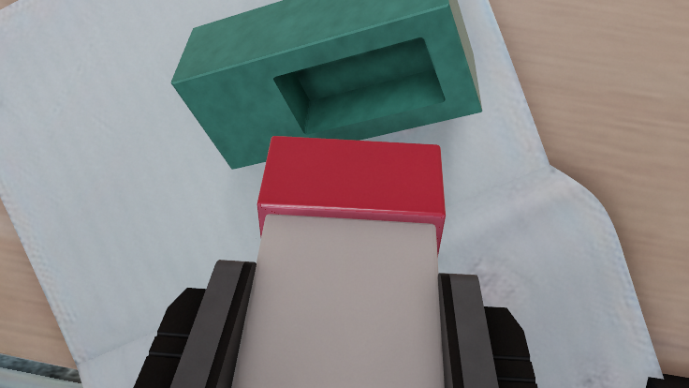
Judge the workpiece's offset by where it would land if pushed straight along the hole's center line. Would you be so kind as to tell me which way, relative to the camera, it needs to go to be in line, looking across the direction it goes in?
Away from the camera
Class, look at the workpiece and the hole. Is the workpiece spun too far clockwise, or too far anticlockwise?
clockwise
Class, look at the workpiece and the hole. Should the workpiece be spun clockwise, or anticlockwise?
anticlockwise
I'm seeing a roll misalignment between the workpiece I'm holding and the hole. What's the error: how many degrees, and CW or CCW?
22° CW
